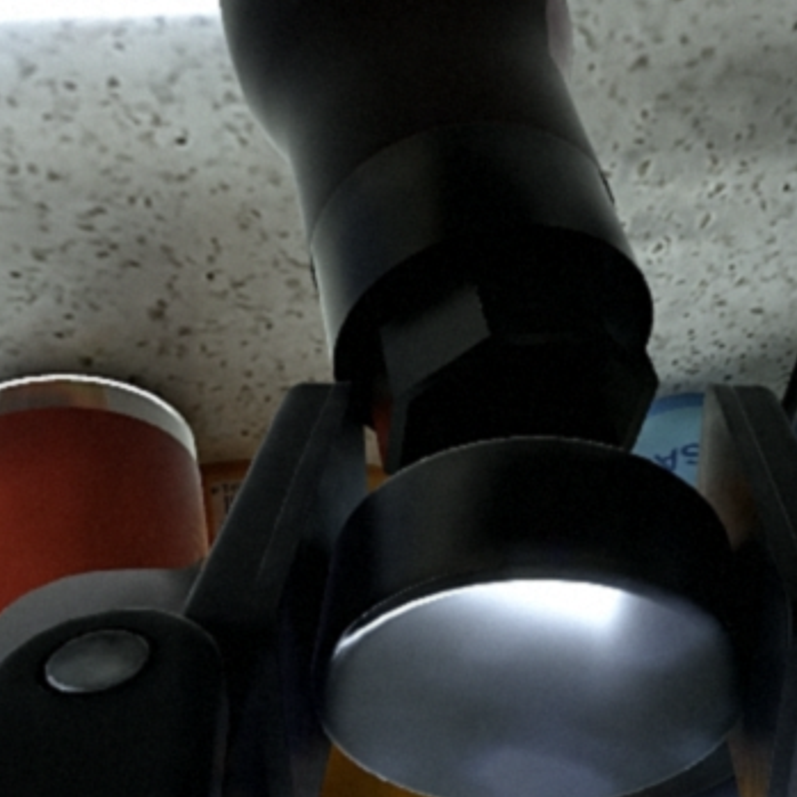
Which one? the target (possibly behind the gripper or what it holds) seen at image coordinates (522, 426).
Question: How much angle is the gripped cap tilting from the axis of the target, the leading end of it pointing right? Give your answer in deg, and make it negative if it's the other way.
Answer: 12
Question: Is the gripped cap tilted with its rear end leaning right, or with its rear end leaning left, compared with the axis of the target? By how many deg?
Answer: left, 12°
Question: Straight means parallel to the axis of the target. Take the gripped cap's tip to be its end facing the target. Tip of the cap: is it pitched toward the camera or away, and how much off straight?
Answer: Away, 11°
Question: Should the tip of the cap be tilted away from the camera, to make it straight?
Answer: No
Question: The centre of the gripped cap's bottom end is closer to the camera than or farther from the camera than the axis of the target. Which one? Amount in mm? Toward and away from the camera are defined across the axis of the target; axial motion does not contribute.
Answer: closer, 3.1 mm
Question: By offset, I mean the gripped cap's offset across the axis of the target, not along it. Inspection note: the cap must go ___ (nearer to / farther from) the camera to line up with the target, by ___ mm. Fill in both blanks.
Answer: Farther from, 3.1 mm
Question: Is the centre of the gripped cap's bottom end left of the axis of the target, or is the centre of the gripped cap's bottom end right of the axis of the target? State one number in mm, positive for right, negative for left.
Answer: -2.5
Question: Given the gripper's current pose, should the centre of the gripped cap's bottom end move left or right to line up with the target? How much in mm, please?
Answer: right, 2.5 mm
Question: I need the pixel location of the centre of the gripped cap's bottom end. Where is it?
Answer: (535, 572)
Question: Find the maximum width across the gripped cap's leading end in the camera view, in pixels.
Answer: 398 px
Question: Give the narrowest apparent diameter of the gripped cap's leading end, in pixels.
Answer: 254 px
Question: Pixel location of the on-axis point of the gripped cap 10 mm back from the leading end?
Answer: (535, 678)
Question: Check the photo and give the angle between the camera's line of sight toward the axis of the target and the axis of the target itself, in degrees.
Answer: 53°
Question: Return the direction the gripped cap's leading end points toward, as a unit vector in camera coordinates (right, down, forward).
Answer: [-0.06, -0.66, 0.75]
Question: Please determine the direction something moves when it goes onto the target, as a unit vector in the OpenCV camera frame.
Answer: [-0.29, -0.74, 0.61]
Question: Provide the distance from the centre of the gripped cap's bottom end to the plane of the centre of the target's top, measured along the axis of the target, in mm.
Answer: 17.1 mm
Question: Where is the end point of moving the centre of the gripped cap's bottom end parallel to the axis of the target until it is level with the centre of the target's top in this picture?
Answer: (490, 415)
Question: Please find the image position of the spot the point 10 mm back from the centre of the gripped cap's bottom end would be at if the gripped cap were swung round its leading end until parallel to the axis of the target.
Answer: (566, 683)
